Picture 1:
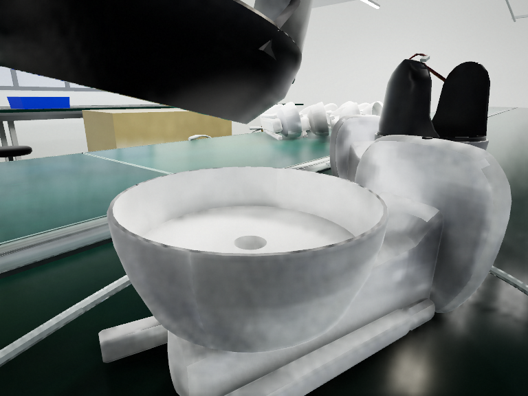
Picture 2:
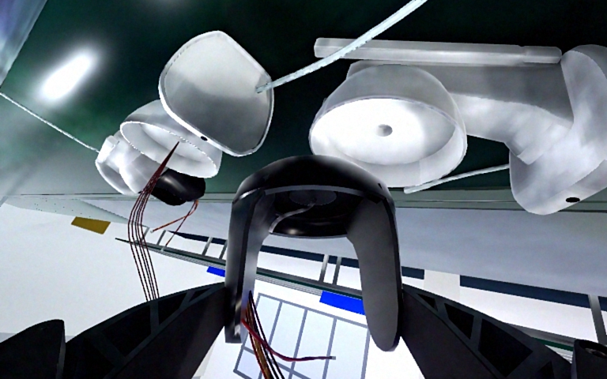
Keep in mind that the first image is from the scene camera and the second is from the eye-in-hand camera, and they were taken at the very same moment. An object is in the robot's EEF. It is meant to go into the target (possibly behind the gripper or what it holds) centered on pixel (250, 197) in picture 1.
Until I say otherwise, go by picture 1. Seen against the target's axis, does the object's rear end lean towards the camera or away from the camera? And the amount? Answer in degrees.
3° away
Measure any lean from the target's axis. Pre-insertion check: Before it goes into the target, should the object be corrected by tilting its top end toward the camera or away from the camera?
Its top end should be tilted 3° toward the camera.
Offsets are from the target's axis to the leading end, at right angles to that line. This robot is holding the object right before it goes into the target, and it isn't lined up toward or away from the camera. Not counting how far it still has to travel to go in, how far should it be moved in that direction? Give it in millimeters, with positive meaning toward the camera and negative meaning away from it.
-7 mm
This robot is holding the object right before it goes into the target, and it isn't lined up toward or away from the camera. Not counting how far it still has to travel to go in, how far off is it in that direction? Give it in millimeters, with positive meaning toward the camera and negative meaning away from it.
+7 mm
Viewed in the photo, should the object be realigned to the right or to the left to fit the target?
Right
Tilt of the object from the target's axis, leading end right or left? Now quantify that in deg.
13° left
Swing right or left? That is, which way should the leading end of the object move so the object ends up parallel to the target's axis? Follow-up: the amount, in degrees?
13° right
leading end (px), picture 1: (134, 97)
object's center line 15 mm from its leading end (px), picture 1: (142, 41)
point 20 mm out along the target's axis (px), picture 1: (250, 138)
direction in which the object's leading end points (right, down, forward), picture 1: [-0.22, 0.95, 0.20]
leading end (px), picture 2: (312, 185)
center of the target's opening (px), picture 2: (379, 152)
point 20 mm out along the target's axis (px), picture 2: (374, 179)
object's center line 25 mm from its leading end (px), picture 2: (312, 227)
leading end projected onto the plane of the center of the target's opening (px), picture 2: (325, 141)
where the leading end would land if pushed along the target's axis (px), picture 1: (145, 208)
